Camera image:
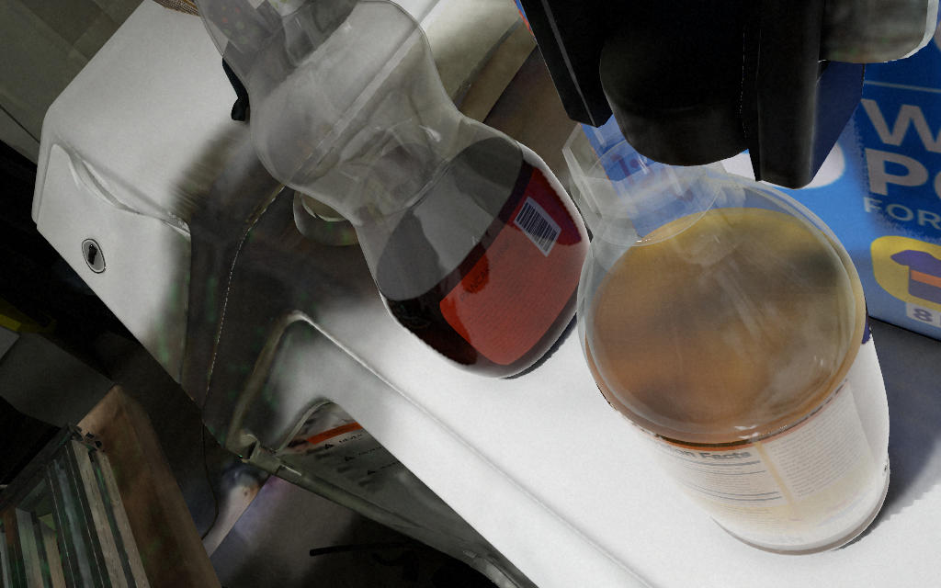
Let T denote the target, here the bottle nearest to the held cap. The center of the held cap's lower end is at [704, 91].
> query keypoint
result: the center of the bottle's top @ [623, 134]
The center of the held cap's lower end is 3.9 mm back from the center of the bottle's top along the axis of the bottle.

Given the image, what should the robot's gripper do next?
Tilt the held cap's top 7° away from the camera, pivoting on its bottom. Shift the held cap 15.1 mm left and 3.0 mm away from the camera. Then push it straight on.
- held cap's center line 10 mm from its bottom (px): [692, 51]
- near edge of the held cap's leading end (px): [734, 157]
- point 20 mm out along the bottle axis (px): [583, 52]
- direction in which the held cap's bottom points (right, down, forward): [0.46, 0.40, 0.79]
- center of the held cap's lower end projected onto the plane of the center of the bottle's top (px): [709, 107]
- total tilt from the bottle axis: 7°
